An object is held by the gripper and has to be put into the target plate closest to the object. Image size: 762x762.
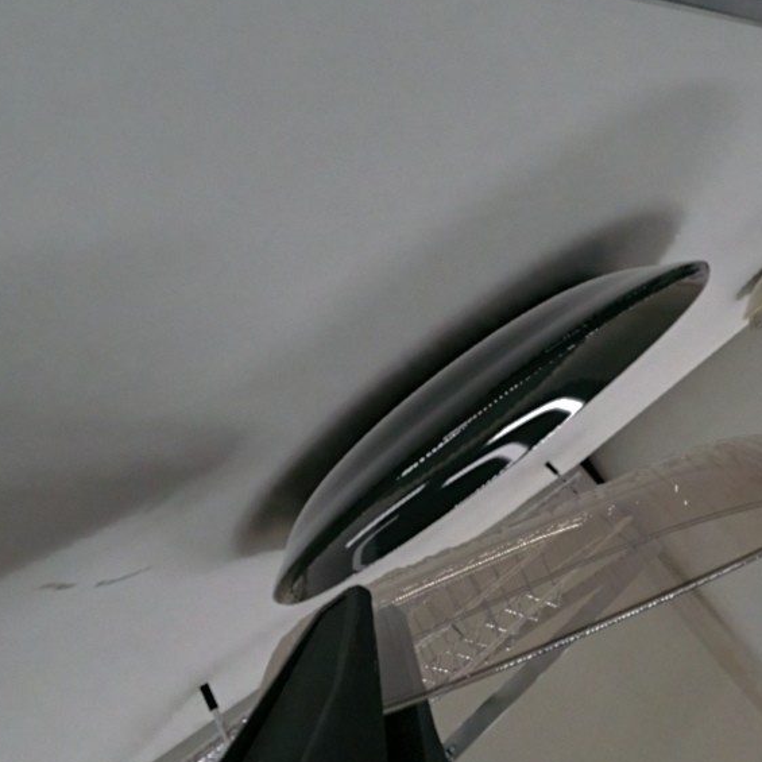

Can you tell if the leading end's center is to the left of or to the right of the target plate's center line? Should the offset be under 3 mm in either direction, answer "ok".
Left
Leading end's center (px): (512, 522)
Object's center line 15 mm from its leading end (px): (535, 577)

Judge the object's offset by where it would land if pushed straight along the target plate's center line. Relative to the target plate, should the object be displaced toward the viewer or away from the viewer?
Away from the viewer

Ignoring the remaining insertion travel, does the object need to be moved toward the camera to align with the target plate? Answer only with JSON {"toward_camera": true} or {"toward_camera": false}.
{"toward_camera": false}
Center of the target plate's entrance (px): (500, 445)

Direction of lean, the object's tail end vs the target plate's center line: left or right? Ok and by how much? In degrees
15° left

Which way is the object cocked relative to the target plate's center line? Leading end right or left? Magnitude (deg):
15° right
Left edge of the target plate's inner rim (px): (303, 597)
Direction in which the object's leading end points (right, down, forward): [-0.38, -0.91, 0.14]
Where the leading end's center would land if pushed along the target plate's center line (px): (463, 457)
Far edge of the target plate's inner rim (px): (510, 465)
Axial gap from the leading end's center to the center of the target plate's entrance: 21.1 mm
